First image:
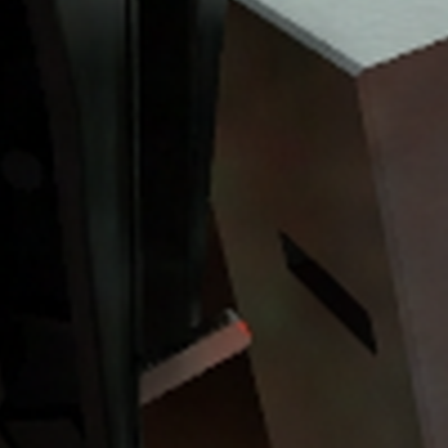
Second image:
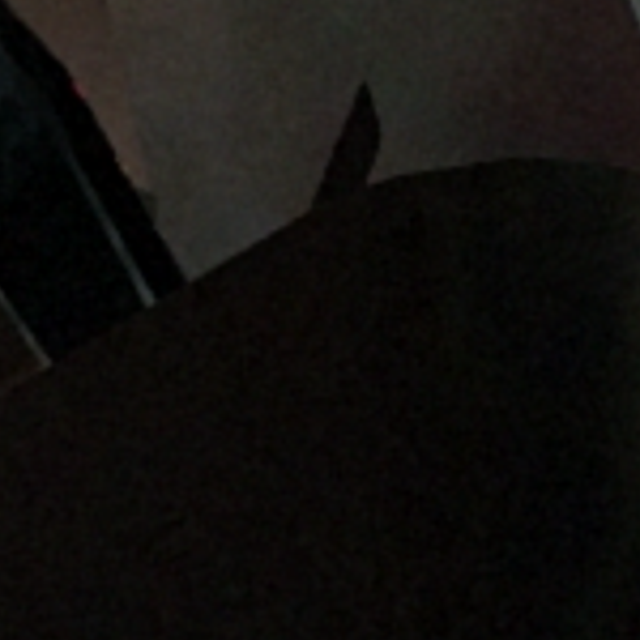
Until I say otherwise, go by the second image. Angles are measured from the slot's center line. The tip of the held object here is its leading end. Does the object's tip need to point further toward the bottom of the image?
No

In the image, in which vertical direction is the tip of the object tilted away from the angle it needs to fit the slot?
Down

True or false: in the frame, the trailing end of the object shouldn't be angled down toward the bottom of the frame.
False

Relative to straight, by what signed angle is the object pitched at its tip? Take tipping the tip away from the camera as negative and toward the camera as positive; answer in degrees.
+8°
